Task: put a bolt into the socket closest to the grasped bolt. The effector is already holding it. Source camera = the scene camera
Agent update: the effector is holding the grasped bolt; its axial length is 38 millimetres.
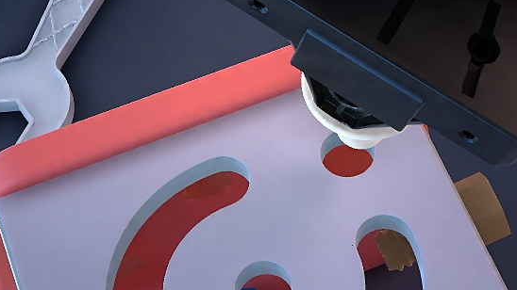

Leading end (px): (360, 129)
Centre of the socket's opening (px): (347, 152)
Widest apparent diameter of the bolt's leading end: 48 px
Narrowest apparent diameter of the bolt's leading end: 42 px
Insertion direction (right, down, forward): [0.09, 0.48, 0.87]
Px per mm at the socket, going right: 3.5
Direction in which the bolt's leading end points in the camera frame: [0.00, 0.46, 0.89]
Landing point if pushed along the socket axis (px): (361, 161)

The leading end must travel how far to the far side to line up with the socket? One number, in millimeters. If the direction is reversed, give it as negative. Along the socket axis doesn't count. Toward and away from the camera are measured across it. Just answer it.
2.9

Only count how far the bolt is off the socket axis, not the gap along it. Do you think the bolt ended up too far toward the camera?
Yes

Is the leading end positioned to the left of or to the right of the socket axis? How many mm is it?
4.0 mm right

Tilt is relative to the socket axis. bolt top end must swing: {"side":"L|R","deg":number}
{"side":"L","deg":4.7}
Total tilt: 5.1°
